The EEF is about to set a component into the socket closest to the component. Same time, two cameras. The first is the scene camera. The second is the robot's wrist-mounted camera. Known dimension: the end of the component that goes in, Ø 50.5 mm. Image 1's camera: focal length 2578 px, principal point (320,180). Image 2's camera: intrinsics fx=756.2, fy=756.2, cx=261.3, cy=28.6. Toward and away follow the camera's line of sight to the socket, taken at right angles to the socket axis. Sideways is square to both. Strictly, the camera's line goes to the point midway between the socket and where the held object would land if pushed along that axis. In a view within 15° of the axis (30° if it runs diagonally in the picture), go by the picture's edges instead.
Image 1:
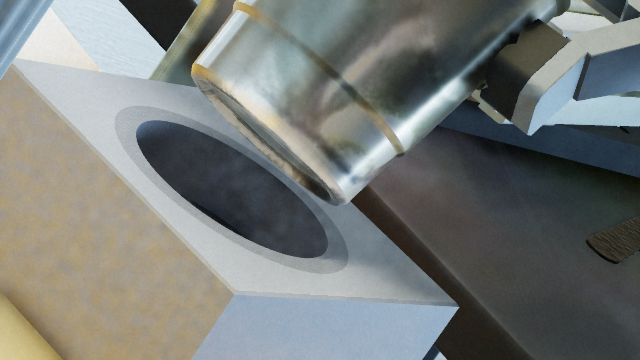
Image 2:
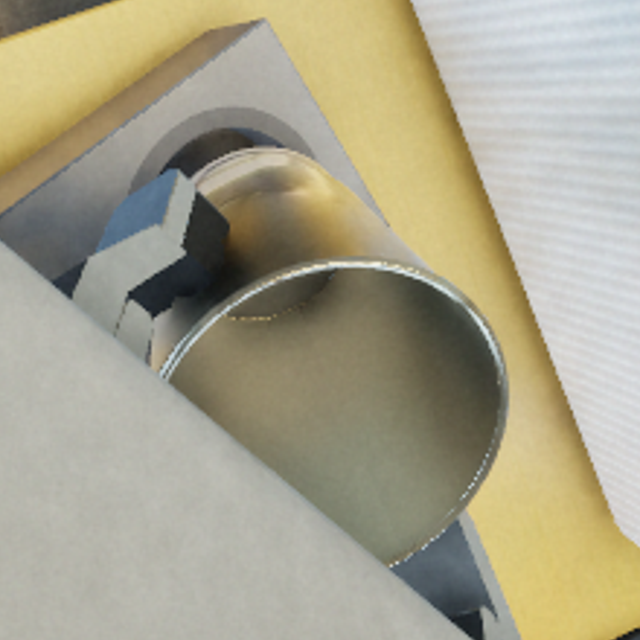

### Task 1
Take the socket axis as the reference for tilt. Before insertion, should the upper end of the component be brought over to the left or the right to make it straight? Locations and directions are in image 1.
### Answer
left
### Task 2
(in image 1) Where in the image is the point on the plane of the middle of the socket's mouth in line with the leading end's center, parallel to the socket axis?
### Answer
(233,187)
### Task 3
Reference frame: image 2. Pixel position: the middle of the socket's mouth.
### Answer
(233,223)
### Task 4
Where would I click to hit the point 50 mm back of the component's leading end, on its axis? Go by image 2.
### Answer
(302,354)
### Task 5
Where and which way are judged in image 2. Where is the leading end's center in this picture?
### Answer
(257,232)
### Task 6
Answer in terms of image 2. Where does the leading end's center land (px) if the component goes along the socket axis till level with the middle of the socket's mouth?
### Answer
(233,225)
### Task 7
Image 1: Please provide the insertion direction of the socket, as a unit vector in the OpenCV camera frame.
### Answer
[-0.53, 0.79, 0.30]
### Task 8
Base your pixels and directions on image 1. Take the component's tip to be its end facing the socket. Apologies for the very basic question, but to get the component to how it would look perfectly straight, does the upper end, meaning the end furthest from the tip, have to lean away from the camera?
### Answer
No
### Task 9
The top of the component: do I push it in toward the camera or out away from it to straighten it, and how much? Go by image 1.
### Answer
In toward the camera, 24 degrees
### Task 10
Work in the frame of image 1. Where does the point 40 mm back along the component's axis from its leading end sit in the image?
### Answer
(378,13)
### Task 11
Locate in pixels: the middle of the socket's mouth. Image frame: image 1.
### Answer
(232,188)
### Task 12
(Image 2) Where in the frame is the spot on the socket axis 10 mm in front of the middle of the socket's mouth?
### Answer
(251,228)
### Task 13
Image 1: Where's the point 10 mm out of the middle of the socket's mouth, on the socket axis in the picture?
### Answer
(255,153)
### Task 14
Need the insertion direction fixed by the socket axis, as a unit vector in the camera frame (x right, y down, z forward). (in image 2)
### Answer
[-0.49, 0.09, 0.87]
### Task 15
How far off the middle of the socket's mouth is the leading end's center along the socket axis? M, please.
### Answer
0.0136 m
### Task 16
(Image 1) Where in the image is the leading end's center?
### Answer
(263,140)
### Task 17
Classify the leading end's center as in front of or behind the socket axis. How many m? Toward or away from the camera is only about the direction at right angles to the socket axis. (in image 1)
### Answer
behind, 0.0005 m
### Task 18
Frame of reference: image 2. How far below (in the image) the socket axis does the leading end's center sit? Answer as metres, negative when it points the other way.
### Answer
0.0005
